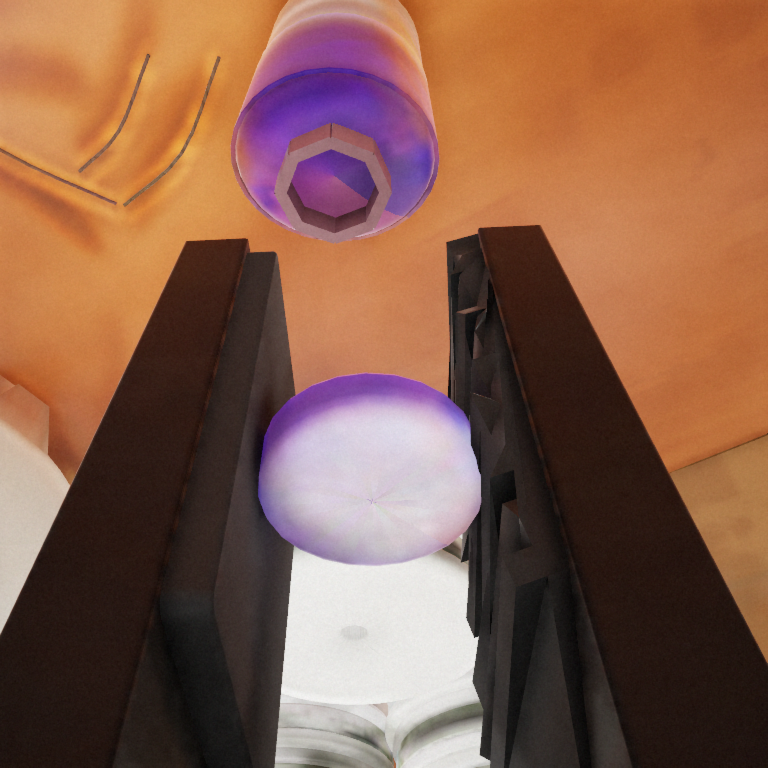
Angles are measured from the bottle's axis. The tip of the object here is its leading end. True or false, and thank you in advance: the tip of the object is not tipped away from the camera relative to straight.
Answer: False

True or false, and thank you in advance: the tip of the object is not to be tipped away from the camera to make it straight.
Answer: True

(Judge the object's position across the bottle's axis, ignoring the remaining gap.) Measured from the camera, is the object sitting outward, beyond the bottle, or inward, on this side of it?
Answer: Outward

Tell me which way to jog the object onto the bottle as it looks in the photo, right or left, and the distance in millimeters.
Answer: Left, 4.6 millimeters

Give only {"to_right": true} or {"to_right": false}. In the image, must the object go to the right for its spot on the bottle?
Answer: {"to_right": false}

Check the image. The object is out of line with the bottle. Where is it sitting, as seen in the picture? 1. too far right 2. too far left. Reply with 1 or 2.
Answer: 1
